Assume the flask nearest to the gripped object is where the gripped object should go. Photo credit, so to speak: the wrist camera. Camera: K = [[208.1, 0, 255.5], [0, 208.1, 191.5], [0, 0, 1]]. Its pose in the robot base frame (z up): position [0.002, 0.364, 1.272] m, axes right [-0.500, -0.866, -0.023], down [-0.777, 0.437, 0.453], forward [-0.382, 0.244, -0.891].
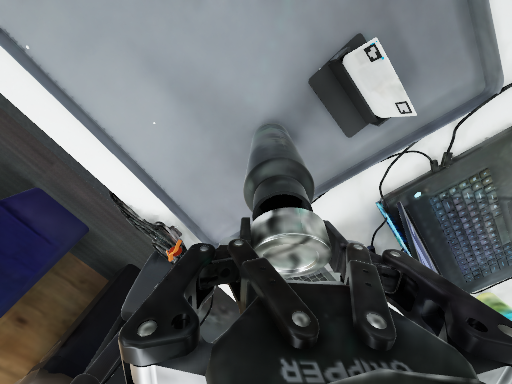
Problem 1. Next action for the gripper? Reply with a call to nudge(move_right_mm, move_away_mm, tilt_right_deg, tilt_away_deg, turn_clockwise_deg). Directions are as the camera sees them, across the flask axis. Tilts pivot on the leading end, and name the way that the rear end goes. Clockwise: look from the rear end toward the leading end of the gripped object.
nudge(-1.0, -4.6, 2, -16, 0)
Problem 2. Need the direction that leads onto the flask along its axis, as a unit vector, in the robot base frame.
[0.00, 0.00, -1.00]
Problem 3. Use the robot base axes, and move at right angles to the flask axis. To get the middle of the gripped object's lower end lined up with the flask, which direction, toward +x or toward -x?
+x
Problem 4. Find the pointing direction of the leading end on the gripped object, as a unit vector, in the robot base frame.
[0.25, -0.12, -0.96]
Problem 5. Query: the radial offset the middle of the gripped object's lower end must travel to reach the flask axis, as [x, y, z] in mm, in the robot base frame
[4.6, -0.5, 0.0]
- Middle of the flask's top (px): (282, 218)
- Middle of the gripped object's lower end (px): (286, 232)
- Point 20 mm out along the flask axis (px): (285, 233)
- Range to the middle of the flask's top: 17.0 cm
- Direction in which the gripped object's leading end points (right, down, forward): [0.00, -0.68, 0.73]
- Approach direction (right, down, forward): [0.02, -0.45, 0.89]
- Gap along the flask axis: 13 mm
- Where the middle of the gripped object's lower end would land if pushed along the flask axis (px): (284, 222)
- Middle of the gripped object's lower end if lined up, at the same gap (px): (284, 227)
